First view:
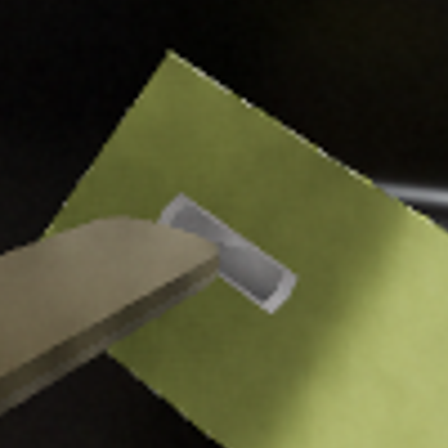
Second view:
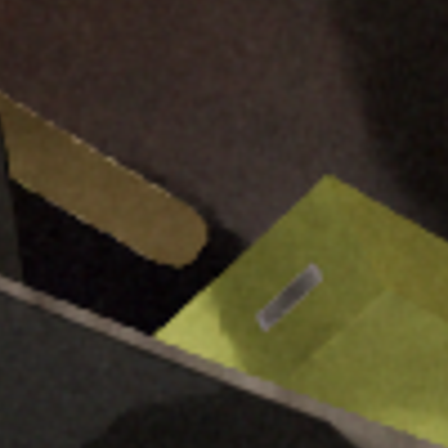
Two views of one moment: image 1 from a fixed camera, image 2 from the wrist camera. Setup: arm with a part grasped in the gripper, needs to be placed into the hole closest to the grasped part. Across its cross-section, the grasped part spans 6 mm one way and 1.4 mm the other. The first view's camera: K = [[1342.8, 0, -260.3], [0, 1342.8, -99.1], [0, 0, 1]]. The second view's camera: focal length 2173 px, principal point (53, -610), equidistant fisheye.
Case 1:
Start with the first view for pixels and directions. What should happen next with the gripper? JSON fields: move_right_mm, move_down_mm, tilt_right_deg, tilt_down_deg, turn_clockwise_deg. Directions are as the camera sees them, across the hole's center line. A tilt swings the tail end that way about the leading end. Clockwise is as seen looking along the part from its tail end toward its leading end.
{"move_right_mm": 0.1, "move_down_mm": 0.0, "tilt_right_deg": 4, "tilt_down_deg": -10, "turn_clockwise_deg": 20}

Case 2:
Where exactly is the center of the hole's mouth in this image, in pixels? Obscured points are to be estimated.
(224, 251)

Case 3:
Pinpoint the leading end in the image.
(173, 241)

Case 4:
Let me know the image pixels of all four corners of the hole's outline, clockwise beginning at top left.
(184, 200), (288, 274), (266, 305), (163, 230)

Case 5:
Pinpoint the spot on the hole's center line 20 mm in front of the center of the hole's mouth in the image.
(135, 234)

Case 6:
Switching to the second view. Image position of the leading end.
(198, 248)

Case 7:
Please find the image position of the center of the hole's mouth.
(289, 297)

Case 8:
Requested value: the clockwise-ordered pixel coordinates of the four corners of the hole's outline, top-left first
(260, 312), (310, 266), (318, 281), (267, 328)

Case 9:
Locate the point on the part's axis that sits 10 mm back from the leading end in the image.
(112, 198)

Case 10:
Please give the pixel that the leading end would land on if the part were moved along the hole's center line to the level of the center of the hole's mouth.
(289, 296)

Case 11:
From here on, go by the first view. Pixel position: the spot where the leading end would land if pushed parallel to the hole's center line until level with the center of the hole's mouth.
(223, 250)
